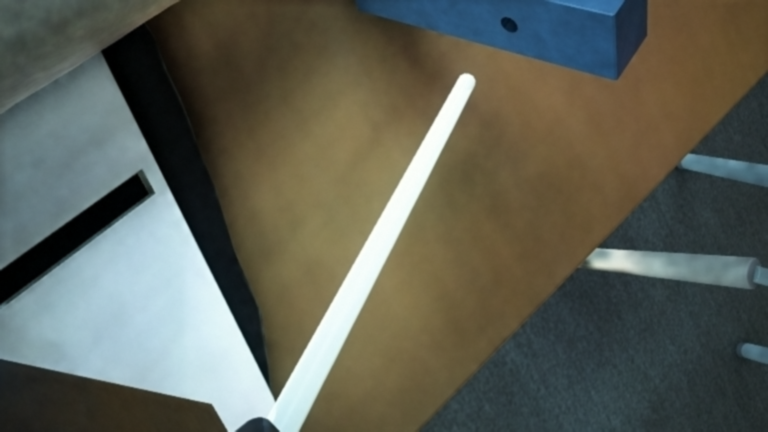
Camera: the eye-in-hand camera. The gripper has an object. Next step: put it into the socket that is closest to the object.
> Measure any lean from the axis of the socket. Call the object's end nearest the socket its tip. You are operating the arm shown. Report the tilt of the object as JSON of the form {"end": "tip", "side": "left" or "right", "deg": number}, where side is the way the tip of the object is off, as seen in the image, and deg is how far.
{"end": "tip", "side": "left", "deg": 4}
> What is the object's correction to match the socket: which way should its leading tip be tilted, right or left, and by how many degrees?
Right, 4 degrees
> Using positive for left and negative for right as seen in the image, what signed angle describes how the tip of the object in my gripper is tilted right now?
4°
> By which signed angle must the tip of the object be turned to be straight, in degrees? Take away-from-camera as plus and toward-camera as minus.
-33°
